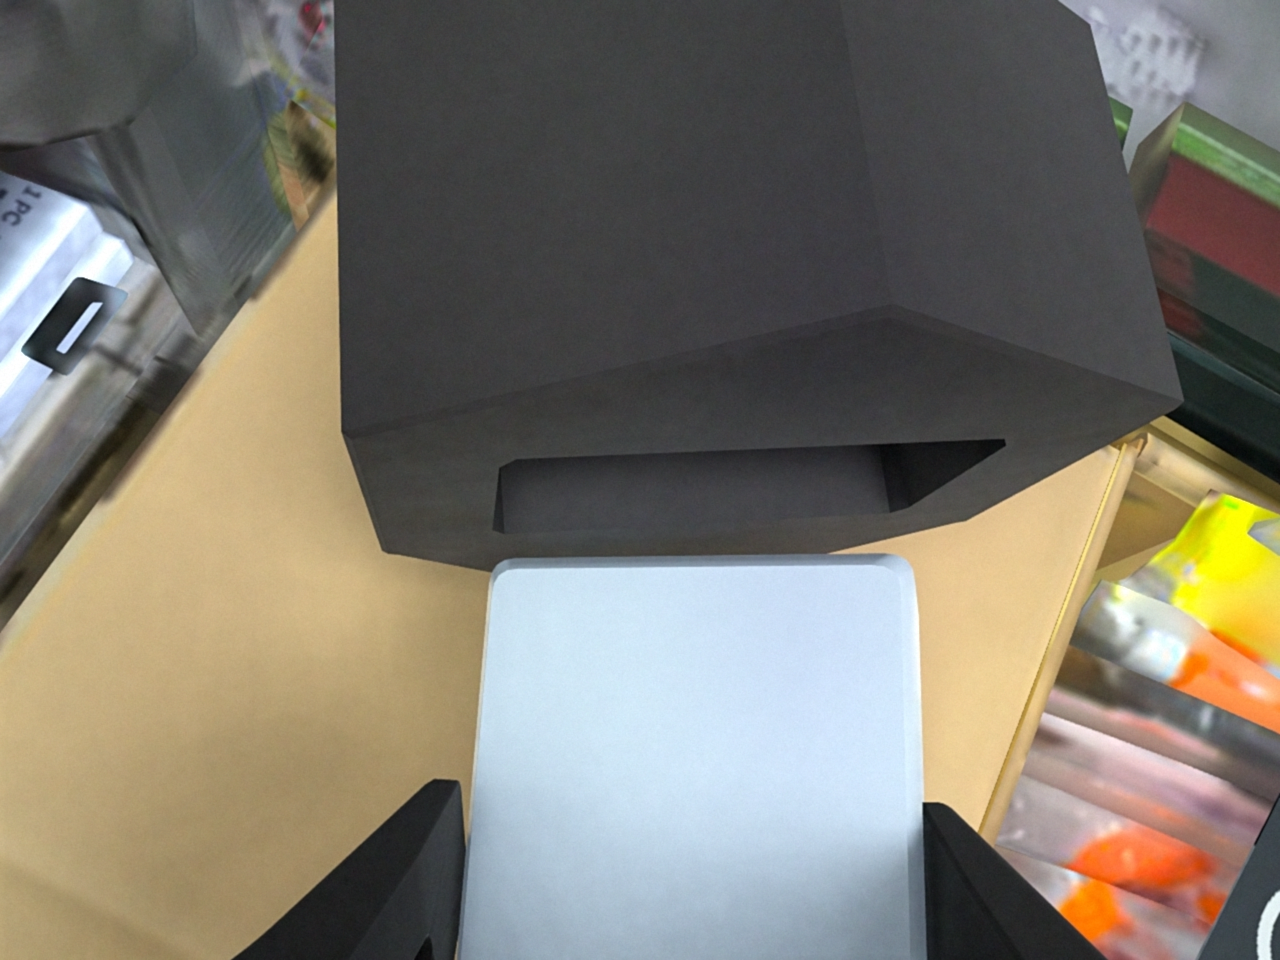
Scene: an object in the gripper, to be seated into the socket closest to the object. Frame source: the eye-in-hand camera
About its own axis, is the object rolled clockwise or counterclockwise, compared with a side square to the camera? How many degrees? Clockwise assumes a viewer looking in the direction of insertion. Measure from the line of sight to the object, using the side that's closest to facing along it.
12 deg counterclockwise

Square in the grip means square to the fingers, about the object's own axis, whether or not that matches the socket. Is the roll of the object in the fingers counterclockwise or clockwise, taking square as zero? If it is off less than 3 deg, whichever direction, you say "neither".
counterclockwise

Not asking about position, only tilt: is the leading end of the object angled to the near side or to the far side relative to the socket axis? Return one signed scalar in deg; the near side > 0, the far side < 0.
-1

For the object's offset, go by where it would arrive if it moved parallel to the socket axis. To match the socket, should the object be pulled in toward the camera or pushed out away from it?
Pulled in

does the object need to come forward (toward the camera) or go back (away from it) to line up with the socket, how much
forward, 8 mm

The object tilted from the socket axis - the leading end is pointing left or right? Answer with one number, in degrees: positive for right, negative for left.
8

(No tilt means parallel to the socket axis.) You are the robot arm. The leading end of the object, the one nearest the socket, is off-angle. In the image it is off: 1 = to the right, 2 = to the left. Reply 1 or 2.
1

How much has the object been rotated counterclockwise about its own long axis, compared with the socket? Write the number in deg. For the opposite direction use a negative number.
25

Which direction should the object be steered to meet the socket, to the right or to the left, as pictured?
It should be steered to the right.

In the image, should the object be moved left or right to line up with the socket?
Right
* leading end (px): [710, 571]
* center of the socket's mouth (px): [733, 490]
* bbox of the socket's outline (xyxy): [491, 437, 1018, 535]
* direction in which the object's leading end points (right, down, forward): [0.04, -0.96, 0.28]
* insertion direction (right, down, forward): [-0.09, -0.96, 0.27]

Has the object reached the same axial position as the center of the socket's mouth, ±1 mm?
no
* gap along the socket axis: 7 mm
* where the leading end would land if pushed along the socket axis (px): [703, 511]
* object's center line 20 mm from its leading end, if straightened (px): [730, 749]
